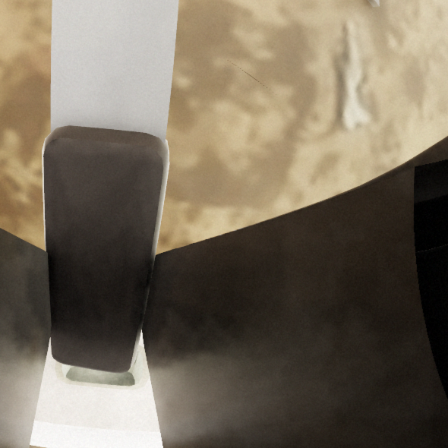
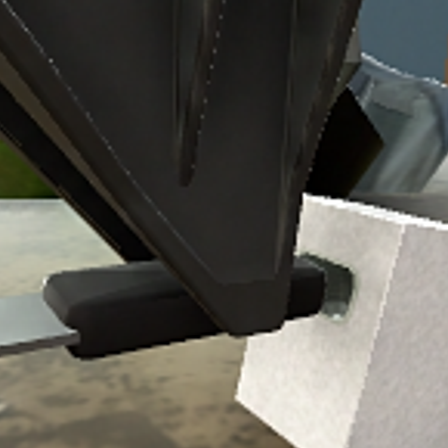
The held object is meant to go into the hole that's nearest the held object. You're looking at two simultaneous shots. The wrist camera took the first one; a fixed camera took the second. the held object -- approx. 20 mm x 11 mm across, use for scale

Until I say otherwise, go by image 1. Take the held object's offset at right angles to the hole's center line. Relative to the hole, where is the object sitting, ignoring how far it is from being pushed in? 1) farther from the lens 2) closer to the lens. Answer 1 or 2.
2

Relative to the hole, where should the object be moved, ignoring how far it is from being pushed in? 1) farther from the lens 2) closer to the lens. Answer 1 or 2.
1

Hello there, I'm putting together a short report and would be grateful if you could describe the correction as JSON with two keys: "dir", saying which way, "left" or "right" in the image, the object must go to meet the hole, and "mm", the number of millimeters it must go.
{"dir": "right", "mm": 2.5}

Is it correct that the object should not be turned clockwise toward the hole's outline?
Yes

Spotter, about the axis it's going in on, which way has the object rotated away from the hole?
Clockwise

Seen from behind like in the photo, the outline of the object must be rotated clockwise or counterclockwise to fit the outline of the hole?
counterclockwise

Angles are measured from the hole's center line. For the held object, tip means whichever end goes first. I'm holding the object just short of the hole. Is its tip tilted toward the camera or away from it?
Toward the camera.

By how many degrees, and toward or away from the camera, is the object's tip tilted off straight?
10 degrees, toward the camera.

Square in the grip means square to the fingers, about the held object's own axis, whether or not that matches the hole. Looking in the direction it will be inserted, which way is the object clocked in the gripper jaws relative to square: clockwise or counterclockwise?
Clockwise

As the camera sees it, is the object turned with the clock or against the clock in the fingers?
with

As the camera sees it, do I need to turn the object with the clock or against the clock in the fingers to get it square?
against
